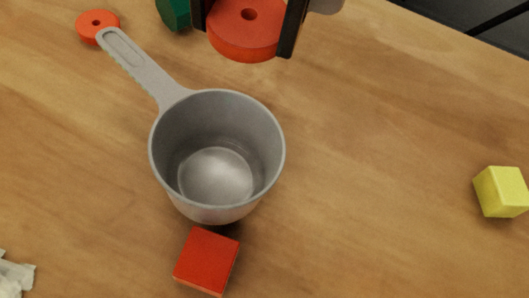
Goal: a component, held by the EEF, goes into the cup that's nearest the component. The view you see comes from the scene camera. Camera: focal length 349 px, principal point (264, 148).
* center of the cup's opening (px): (219, 143)
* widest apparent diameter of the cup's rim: 131 px
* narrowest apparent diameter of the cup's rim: 113 px
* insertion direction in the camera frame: [-0.15, 0.47, 0.87]
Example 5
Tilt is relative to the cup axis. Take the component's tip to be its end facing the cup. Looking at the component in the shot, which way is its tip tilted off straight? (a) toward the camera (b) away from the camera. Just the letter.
b
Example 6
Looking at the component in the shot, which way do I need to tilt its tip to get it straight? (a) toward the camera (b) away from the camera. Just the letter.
a
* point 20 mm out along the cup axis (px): (220, 126)
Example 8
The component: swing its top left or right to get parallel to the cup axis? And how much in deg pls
right, 2°
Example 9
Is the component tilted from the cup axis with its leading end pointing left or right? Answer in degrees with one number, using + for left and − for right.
-2
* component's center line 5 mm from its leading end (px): (248, 23)
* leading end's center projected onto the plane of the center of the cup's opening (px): (234, 124)
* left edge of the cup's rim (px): (152, 135)
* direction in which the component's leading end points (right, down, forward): [-0.11, 0.42, 0.90]
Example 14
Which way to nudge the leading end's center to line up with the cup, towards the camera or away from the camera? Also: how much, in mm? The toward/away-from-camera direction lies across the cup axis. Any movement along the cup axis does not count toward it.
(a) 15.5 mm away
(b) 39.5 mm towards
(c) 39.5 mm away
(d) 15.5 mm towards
d
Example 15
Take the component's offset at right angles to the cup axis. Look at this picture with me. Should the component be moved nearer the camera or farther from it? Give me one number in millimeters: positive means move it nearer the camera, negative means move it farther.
+15.5 mm
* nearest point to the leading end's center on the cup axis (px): (225, 54)
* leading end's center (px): (247, 31)
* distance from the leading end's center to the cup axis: 17.6 mm
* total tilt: 4°
